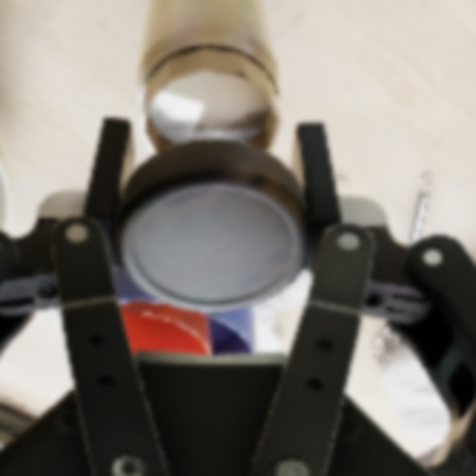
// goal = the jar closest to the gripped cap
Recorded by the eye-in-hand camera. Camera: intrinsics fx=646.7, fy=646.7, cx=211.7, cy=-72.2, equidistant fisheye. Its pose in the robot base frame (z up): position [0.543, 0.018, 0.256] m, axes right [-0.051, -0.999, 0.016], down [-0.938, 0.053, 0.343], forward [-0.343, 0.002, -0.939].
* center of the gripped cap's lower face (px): (212, 213)
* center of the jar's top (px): (209, 127)
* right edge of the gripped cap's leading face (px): (305, 208)
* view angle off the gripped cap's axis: 37.6 degrees
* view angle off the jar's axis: 37.7 degrees
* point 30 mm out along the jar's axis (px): (211, 196)
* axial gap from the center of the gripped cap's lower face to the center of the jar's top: 33.6 mm
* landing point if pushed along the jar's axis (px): (210, 134)
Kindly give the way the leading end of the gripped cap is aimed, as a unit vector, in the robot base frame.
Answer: [-0.13, 0.02, -0.99]
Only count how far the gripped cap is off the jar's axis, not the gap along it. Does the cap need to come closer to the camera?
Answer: Yes.
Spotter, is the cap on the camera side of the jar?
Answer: No
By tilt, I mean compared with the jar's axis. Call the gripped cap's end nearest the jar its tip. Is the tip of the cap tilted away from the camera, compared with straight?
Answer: Yes
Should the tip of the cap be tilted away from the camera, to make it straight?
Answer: No
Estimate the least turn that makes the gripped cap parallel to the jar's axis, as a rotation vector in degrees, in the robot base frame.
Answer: [-1, -8, 0]
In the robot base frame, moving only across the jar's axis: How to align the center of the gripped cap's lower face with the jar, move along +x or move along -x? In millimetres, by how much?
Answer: 2.9 mm +x
